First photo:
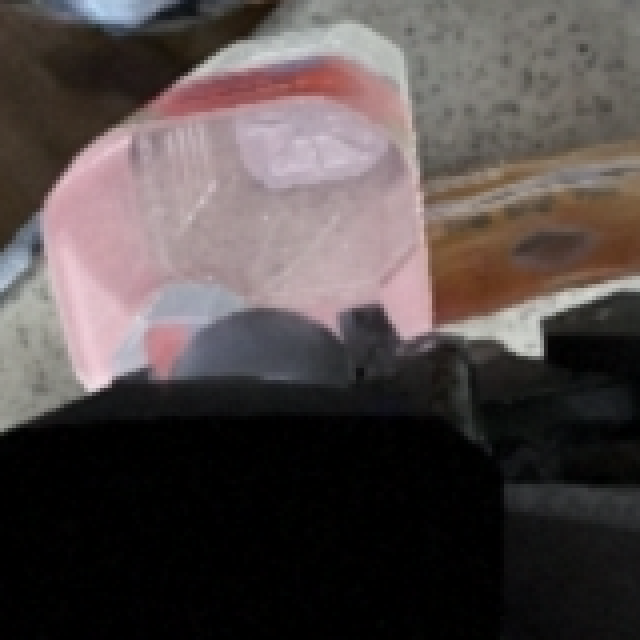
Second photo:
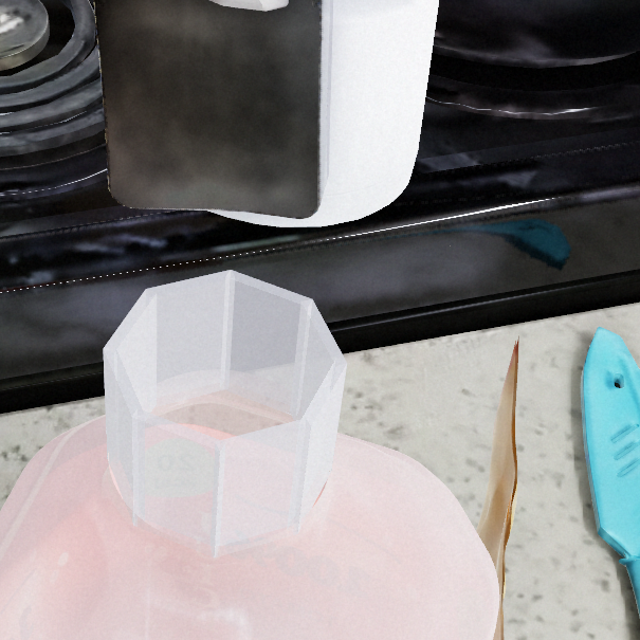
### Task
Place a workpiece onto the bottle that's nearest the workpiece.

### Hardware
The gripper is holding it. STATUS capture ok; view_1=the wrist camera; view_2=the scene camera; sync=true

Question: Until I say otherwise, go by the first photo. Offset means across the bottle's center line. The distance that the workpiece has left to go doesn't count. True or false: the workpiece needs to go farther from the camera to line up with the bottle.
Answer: True

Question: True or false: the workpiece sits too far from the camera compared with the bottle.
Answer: False

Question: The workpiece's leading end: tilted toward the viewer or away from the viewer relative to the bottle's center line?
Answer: away

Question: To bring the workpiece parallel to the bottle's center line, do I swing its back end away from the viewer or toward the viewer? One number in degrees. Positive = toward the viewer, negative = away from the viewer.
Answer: -3

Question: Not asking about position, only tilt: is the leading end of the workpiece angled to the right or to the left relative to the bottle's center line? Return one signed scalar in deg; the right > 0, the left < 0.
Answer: -9
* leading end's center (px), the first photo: [263, 401]
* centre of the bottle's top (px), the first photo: [182, 383]
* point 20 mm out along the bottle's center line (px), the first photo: [159, 430]
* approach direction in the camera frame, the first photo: [0.17, -0.34, 0.93]
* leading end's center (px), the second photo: [269, 142]
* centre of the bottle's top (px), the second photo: [225, 356]
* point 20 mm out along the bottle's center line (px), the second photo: [232, 226]
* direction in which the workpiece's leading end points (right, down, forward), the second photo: [-0.15, 0.73, 0.67]
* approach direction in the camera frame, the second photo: [-0.08, 0.64, 0.77]
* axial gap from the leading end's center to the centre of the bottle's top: 16.9 mm
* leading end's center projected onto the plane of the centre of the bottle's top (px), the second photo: [261, 251]
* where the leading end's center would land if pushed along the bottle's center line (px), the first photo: [274, 362]

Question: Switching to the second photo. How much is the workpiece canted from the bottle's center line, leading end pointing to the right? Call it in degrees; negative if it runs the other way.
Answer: -4

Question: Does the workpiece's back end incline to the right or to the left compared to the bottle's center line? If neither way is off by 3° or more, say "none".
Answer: right
